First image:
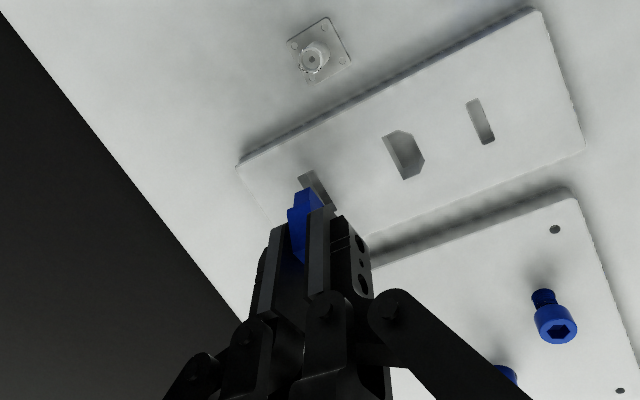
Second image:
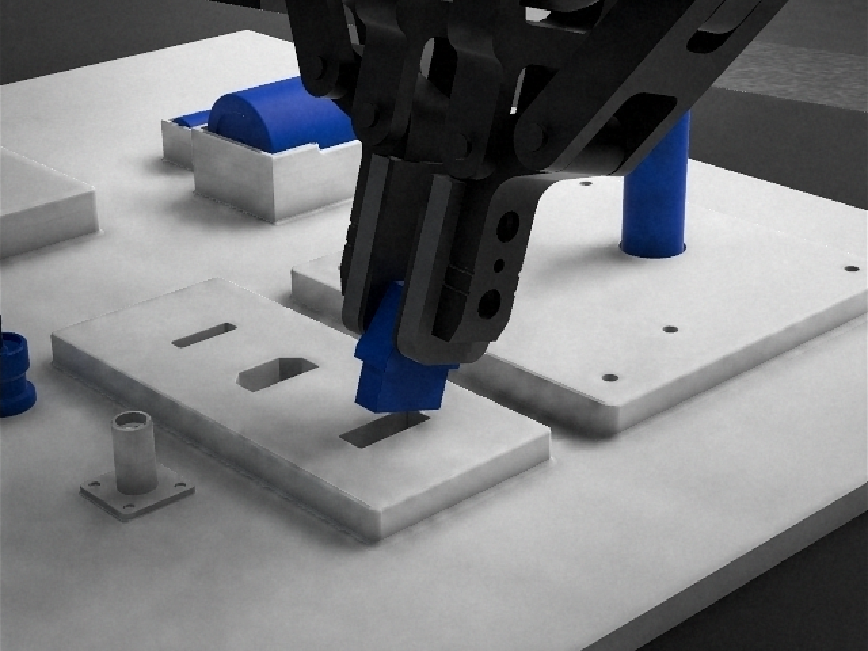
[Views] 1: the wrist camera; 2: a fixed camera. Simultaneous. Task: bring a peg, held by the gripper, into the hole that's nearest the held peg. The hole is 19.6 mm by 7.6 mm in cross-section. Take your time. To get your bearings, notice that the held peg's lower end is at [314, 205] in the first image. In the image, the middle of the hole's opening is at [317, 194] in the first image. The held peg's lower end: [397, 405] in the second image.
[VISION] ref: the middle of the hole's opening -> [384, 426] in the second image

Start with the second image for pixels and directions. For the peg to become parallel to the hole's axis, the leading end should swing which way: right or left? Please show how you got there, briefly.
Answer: Leading end at [397, 405]
10 mm back along its center line: [407, 360]
If it were straight, that would be at [396, 362]
The difference has a component of 10.9 px right
At about 4.87 px/mm, that's 10.9 / 4.87 = 2.2 mm
Its rear end leans asin(2.2 / 10) = 13° that way, so its leading end points left
Answer: Right

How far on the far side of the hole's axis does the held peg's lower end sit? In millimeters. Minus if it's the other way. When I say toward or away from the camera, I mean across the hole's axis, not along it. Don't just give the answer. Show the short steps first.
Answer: The second image: leading end at [397, 405], hole at [384, 426]
The first image: leading end at [314, 205], hole at [317, 194]
Let g be the gap along the axis, d the offset away from the second image's camera, and s the offset to the right in the second image
s ≈ 2.8 mm
In the second image it looks 4.3 mm out along the axis: 0.89 g + 0.46 d = 4.3
In the first image it looks 0.7 mm across the axis (right is positive): 0.99 d + 0.13 s = 0.7
Solving: g = 4.7 mm, d = 0.3 mm
Answer: 0.3

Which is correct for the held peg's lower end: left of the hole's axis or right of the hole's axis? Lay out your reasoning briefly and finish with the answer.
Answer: Leading end at [397, 405], hole at [384, 426]
Gap along the axis ≈ 4.6 mm
Pushed straight in, it lands at [398, 425]
Its miss has a component of 13.5 px right
Scale that way ≈ 4.8 px/mm
Offset = 13.5 / 4.8 = 2.8 mm
Answer: Right

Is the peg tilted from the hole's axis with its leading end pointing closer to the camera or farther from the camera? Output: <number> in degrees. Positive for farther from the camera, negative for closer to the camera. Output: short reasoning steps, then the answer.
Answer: If it were straight, the peg would be seen about 63° from end-on
It's seen about 74° from end-on
Its rear end leans 74 - 63 = 11° farther from the camera, so its leading end points closer to the camera
Answer: -11

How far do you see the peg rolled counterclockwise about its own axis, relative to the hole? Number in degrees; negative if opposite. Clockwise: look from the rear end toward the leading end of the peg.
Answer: -1
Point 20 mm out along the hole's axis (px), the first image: [307, 219]
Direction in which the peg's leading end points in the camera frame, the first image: [0.03, -0.67, 0.74]
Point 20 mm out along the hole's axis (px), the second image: [382, 339]
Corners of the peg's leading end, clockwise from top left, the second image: [354, 402], [419, 398], [440, 409], [375, 413]
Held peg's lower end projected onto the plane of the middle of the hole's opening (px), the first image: [316, 200]
